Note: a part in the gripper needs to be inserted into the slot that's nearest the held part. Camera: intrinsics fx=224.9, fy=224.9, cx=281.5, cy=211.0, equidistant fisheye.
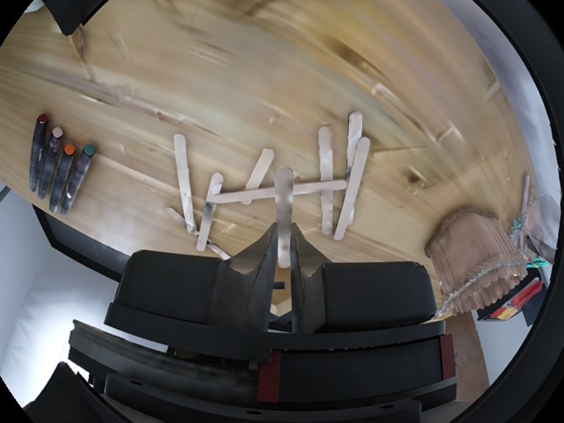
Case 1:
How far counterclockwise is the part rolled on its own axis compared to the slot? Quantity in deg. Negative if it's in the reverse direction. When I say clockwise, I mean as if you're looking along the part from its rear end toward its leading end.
6
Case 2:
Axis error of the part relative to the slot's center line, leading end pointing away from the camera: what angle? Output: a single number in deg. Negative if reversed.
8
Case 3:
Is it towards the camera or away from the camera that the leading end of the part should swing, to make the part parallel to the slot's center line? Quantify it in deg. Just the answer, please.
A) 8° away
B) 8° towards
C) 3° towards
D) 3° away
B
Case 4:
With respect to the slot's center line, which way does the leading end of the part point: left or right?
Left
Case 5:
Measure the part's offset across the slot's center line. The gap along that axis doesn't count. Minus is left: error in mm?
11 mm
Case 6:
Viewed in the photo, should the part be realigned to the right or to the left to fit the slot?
Left
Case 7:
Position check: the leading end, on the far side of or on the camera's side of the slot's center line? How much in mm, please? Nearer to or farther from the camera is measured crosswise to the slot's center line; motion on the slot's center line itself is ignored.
Far side, 8 mm
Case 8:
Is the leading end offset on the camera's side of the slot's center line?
No
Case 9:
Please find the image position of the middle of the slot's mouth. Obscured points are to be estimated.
(276, 285)
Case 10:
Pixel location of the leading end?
(284, 267)
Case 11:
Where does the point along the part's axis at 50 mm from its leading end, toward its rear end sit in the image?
(284, 237)
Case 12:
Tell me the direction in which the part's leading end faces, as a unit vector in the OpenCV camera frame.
[0.01, 0.63, 0.78]
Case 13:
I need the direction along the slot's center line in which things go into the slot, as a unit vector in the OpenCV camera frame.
[0.09, 0.72, 0.69]
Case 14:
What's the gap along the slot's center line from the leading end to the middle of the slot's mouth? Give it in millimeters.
17 mm
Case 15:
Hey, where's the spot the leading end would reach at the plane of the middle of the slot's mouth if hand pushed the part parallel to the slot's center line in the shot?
(285, 276)
